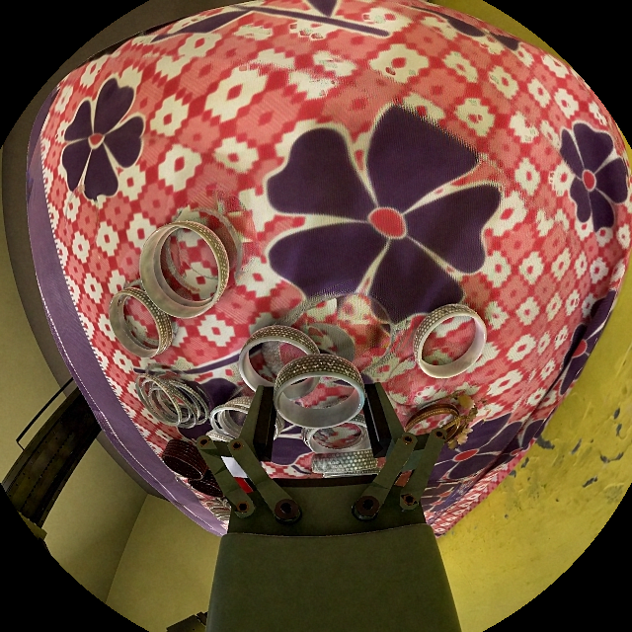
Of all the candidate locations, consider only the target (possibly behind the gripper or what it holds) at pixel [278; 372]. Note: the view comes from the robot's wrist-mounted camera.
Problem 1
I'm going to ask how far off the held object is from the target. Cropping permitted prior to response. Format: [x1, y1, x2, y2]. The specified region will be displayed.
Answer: [200, 240, 450, 490]
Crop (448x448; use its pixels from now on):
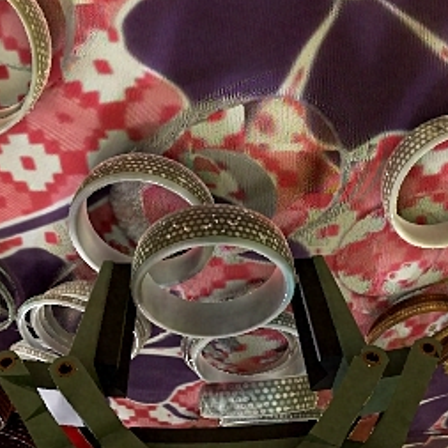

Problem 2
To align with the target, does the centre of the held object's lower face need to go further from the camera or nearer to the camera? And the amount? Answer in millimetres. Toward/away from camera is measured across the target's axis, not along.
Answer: 1 mm nearer

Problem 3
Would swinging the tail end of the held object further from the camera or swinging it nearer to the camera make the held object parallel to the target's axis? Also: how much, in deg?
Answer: 5° nearer

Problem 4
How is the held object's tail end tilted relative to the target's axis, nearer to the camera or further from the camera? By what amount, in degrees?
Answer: 5° further

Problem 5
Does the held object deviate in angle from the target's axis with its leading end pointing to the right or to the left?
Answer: left

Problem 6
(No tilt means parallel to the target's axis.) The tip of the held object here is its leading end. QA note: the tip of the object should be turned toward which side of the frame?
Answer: Right

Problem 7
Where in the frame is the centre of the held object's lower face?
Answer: (212, 260)

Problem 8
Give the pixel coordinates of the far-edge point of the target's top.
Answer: (135, 289)

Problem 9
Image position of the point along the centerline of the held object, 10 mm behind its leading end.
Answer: (212, 278)

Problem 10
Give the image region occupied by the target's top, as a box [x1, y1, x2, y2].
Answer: [67, 173, 214, 290]

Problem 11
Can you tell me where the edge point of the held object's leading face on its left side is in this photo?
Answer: (134, 252)

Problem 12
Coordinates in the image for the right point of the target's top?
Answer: (214, 249)

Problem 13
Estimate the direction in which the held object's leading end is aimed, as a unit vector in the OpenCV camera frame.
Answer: [-0.02, -0.52, 0.85]

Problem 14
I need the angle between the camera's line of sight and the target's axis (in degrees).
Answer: 41

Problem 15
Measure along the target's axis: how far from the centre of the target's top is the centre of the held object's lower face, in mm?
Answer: 6 mm

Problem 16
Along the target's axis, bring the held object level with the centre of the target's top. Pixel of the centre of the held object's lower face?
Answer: (212, 251)
